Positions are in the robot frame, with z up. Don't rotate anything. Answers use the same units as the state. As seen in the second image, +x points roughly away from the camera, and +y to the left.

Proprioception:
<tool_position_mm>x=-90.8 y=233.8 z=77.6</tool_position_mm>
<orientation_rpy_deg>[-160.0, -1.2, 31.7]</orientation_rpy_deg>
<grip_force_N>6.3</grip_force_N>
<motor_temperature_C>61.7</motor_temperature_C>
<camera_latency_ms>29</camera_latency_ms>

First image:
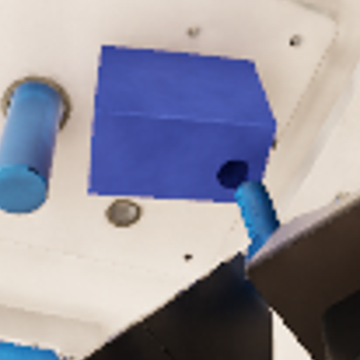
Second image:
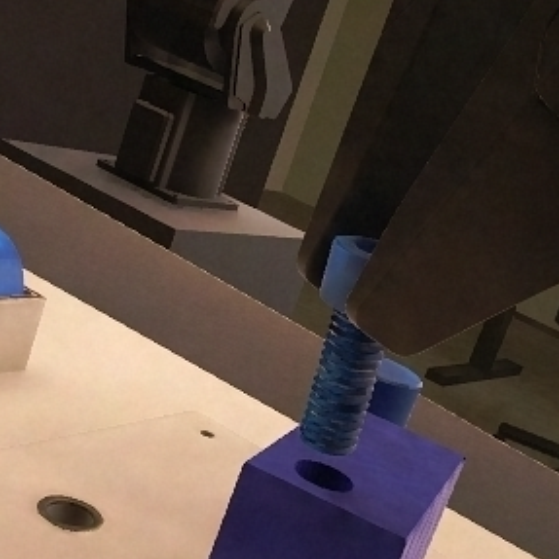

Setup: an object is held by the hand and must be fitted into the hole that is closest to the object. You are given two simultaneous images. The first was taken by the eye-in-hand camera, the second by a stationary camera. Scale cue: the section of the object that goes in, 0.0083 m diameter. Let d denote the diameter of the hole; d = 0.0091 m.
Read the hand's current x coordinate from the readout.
-90.8
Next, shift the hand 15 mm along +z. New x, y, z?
x=-90.8 y=233.8 z=92.6
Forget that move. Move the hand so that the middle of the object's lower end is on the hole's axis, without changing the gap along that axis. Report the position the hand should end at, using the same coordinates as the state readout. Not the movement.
x=-87.6 y=232.4 z=77.6
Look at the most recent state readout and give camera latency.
29 ms
